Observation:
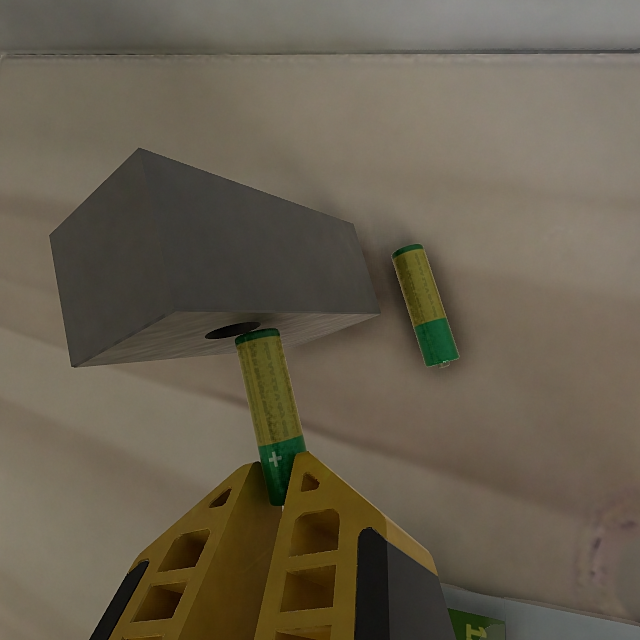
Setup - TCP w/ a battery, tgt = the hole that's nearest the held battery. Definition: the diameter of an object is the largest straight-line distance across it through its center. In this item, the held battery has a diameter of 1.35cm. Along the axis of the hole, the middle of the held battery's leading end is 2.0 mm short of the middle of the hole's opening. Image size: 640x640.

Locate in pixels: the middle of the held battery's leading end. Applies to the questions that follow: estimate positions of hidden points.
(256, 332)
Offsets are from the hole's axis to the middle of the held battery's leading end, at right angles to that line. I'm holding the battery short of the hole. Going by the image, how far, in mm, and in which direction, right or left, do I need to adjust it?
6 mm, left
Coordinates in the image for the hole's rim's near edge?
(231, 324)
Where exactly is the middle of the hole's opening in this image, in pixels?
(233, 330)
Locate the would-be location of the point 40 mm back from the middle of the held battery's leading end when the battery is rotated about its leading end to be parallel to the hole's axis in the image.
(289, 465)
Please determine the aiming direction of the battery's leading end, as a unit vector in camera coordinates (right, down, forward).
[-0.24, -0.96, 0.16]
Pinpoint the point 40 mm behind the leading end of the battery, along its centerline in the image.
(286, 466)
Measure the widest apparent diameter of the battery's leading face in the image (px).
45 px
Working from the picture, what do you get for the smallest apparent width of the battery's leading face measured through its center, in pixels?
8 px
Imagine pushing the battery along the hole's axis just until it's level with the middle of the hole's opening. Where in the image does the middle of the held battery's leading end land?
(254, 325)
